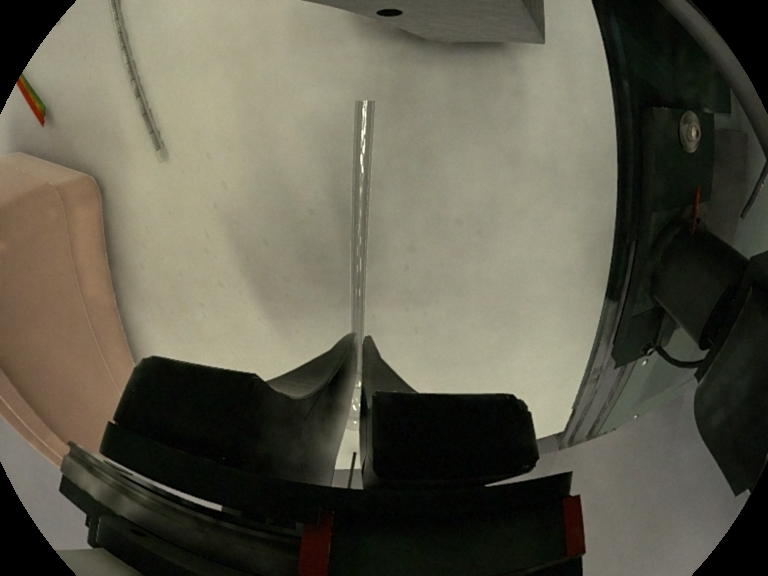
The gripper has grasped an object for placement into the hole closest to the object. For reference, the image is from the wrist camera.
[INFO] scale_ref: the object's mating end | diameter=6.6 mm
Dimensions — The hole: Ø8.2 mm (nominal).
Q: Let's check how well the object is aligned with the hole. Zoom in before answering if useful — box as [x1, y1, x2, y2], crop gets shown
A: [260, 0, 510, 250]
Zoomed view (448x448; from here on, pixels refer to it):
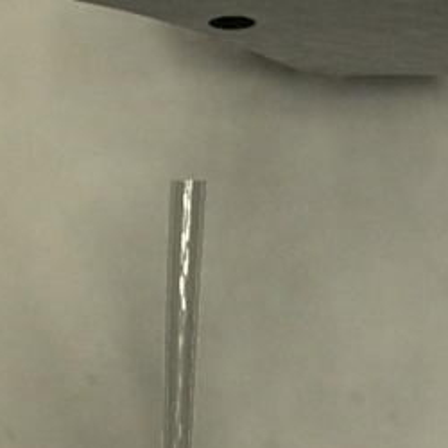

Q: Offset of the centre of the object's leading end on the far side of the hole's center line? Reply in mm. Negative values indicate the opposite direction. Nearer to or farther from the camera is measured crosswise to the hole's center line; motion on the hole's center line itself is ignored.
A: +1.3

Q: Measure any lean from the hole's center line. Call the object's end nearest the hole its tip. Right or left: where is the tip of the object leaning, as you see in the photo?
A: right

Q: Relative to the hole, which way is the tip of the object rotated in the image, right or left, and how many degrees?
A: Right, 5 degrees

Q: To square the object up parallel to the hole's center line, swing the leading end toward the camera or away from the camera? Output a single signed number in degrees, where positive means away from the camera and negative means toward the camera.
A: +3

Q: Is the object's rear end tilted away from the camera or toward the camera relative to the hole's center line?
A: Away

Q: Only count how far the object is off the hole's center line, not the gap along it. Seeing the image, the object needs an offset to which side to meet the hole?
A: The right

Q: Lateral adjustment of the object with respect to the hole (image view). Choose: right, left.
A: Right

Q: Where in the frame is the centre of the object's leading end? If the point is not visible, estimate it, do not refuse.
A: (188, 180)

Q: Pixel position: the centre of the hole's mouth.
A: (232, 23)

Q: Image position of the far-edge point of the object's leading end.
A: (189, 180)

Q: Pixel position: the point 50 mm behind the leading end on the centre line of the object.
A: (177, 427)

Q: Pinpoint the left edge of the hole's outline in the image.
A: (207, 23)

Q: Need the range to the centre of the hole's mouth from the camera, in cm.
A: 10.2 cm

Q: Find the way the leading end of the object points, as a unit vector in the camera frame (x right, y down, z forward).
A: [0.07, -0.80, -0.60]

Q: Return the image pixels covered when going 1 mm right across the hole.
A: 5.9

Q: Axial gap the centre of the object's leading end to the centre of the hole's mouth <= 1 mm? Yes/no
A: No

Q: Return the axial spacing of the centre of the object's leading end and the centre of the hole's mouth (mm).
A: 30.2 mm

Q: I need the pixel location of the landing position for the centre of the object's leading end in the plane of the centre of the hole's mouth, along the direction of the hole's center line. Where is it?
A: (184, 26)
